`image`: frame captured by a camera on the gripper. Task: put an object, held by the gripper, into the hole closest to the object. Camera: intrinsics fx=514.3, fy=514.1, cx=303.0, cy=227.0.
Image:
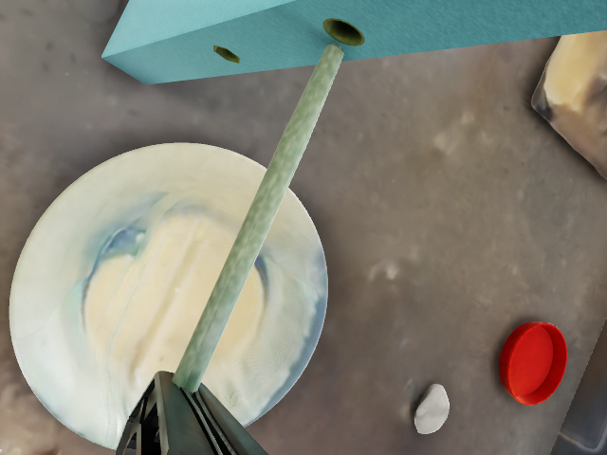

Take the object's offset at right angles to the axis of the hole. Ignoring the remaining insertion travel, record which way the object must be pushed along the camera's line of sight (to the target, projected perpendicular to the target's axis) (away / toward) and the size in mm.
Toward, 6.0 mm
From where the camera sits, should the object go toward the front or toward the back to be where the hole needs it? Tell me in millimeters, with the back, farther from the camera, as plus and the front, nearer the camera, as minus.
-6.0 mm
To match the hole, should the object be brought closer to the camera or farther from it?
Closer
